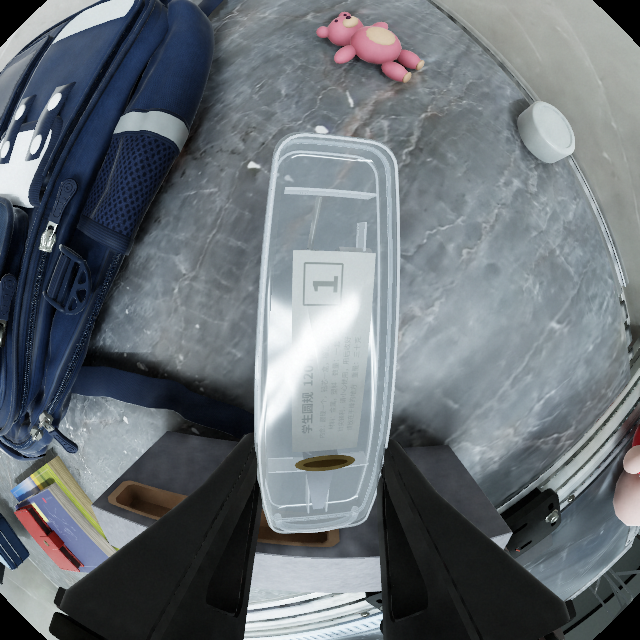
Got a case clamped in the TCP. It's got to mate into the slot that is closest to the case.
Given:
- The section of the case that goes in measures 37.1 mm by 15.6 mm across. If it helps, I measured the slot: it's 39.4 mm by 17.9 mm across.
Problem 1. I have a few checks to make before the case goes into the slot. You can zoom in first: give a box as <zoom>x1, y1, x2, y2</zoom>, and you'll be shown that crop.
<zoom>130, 200, 510, 580</zoom>
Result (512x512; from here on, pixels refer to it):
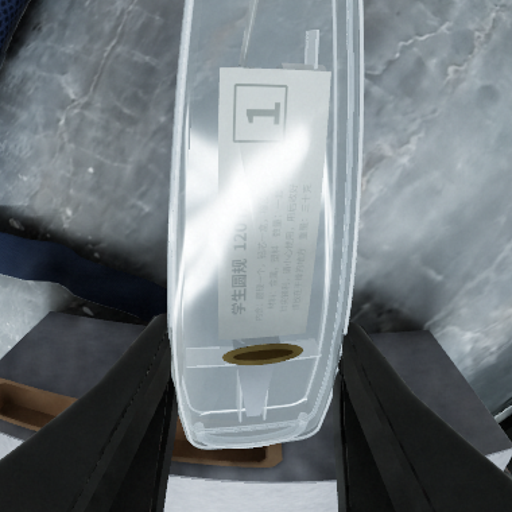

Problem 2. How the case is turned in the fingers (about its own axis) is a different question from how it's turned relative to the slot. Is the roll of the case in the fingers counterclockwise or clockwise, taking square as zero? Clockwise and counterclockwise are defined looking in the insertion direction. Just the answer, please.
Counterclockwise

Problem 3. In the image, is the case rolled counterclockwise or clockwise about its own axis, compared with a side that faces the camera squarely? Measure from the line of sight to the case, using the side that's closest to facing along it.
Counterclockwise

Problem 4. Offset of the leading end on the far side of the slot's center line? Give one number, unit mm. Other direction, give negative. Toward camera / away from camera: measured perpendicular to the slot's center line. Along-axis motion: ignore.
-1.9

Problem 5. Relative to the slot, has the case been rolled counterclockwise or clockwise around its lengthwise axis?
Counterclockwise

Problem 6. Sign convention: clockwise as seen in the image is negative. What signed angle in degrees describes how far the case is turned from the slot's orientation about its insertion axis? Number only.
10.6

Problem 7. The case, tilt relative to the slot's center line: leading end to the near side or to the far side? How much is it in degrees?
9.0° to the far side

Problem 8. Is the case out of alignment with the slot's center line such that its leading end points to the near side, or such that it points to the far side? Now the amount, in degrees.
9.0° to the far side
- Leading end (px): (251, 444)
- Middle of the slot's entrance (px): (207, 440)
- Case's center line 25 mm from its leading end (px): (253, 399)
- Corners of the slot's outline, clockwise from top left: (155, 416), (267, 425), (267, 463), (143, 451)
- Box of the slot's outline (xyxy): [143, 416, 267, 463]
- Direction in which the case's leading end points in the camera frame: [-0.04, 0.96, 0.27]

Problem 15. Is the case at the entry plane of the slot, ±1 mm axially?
Yes
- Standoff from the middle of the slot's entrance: 0.5 mm
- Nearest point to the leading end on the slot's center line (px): (207, 439)
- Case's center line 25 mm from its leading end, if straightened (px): (253, 389)
